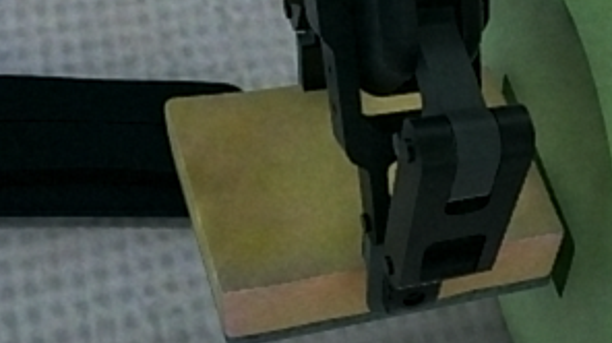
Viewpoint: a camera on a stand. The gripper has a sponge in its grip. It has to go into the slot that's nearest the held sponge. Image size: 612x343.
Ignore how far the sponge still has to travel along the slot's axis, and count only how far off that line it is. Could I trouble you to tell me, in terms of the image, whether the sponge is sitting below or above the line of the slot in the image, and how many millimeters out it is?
Above, 4 mm
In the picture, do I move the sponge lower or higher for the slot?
Move it lower in the picture.
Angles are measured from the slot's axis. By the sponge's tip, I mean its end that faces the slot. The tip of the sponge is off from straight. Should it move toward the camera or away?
toward
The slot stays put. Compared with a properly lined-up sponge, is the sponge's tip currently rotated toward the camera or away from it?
The tip is rotated 4° away from the camera.
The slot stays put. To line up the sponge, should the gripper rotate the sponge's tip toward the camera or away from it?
Rotate the tip 4° toward the camera.
